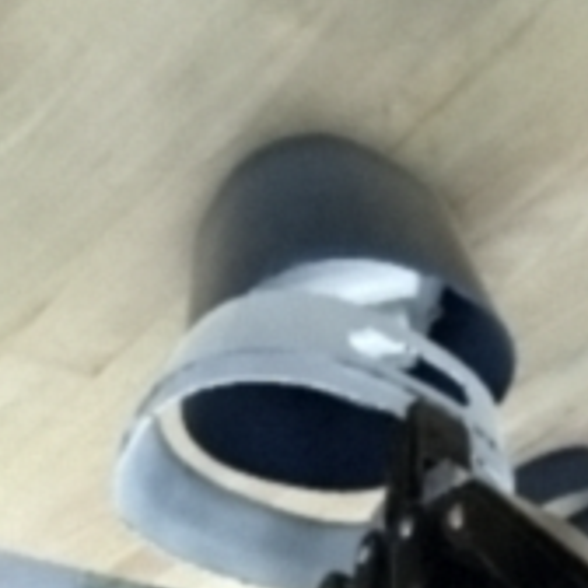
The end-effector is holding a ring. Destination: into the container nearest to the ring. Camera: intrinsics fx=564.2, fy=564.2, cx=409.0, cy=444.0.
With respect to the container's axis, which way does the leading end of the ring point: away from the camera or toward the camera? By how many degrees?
Away, 2.4 degrees
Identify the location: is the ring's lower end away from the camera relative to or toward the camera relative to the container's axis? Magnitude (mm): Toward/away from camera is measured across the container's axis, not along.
Unclear from this view: probably between 8.0 mm toward and 2.0 mm away. A closer look or another angle would help.
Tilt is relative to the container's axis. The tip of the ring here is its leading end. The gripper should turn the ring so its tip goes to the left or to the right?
So the tip goes to the left.
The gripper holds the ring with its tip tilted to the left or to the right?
The tip is tilted to the right.
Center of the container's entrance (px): (354, 399)
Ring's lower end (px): (327, 432)
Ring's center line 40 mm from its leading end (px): (313, 517)
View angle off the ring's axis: 50.1 degrees
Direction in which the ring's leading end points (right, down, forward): [0.03, -0.77, 0.64]
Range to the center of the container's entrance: 24.4 cm
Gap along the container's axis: 18.7 mm
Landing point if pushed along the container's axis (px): (322, 398)
